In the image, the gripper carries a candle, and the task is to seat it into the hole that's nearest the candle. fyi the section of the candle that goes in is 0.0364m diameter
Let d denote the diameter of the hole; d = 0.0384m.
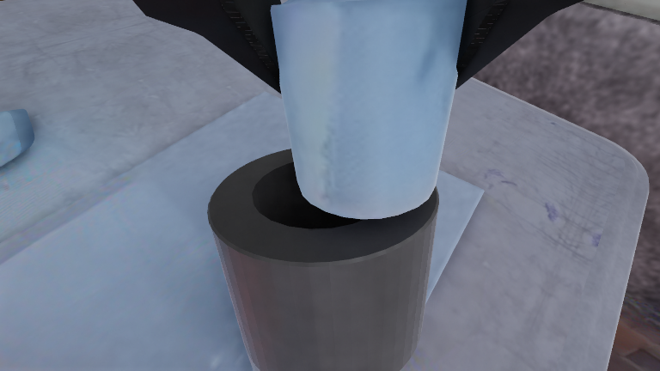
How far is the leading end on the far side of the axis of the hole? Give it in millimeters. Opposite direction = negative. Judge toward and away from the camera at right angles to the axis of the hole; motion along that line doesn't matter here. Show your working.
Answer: Leading end at (365, 184), hole at (322, 186)
Gap along the axis ≈ 3.7 mm
Pushed straight in, it lands at (365, 196)
Its miss has a component of 11.8 px towards the camera
Scale that way ≈ 1.91 px/mm
Offset = 11.8 / 1.91 = 6.2 mm
Final answer: -6.2
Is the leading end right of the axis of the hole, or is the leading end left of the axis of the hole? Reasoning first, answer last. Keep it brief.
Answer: Leading end at (365, 184), hole at (322, 186)
Gap along the axis ≈ 3.7 mm
Pushed straight in, it lands at (365, 196)
Its miss has a component of 41.9 px right
Scale that way ≈ 3.75 px/mm
Offset = 41.9 / 3.75 = 11.2 mm
Final answer: right
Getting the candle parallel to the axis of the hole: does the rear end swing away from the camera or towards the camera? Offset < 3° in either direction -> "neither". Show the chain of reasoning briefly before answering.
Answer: Leading end at (365, 184)
30 mm back along its center line: (365, 57)
If it were straight, that would be at (365, 57)
The difference has a component of 0.0 px towards the camera
At about 0.83 px/mm, that's 0.0 / 0.83 = 0.0 mm
Its rear end leans asin(0.0 / 30) = 0° that way
Final answer: neither
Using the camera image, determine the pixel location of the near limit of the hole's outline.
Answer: (319, 229)
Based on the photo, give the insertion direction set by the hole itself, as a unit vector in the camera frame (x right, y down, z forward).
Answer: [0.05, 0.87, 0.49]
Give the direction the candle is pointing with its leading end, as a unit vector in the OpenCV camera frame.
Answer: [0.05, 0.87, 0.49]
